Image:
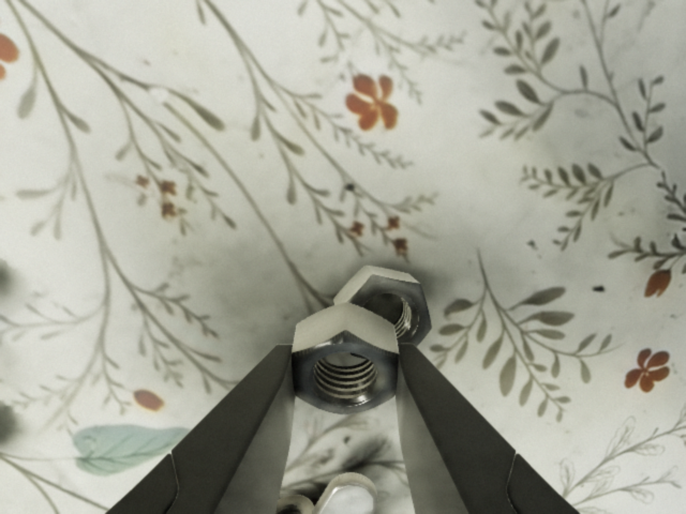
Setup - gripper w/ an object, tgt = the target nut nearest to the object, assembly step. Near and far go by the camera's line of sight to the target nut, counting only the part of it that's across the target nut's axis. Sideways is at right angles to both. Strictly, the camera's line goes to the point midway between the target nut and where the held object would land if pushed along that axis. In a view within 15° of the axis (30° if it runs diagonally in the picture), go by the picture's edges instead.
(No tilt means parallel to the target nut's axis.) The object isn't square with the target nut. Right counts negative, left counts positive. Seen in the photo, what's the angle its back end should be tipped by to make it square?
-14°
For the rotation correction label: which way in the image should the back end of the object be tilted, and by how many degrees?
Right, 14°
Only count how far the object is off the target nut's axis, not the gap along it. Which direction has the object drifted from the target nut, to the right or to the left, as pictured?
It has drifted to the left.
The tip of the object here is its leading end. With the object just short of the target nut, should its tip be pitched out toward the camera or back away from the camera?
Back away from the camera
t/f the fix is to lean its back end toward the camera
true
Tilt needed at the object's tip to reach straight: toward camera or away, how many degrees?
Away, 12°
